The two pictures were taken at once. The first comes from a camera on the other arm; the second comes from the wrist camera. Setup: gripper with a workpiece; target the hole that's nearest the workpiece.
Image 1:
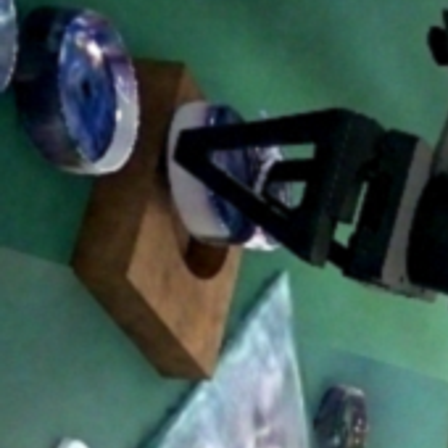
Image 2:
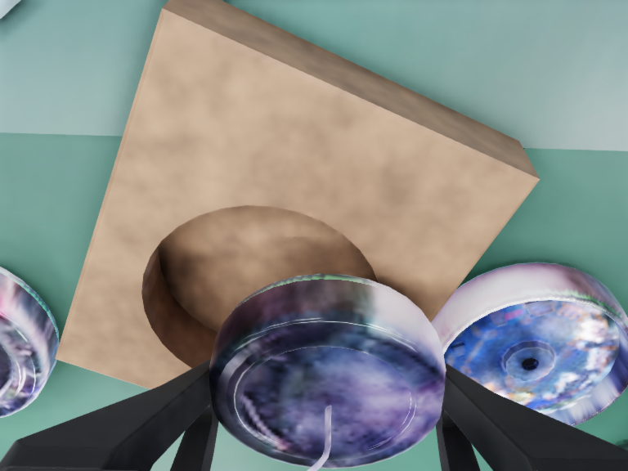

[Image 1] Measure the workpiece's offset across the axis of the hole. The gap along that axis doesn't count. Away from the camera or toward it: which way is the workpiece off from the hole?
toward
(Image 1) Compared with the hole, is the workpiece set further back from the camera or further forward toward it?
Further forward
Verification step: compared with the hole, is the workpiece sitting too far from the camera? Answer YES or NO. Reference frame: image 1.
NO
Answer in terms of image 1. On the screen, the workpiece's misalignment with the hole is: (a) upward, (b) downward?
(a) upward
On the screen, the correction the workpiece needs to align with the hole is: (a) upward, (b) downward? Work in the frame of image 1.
(b) downward
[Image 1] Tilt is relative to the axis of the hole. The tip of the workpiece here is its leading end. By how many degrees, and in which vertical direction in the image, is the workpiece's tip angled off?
3° down
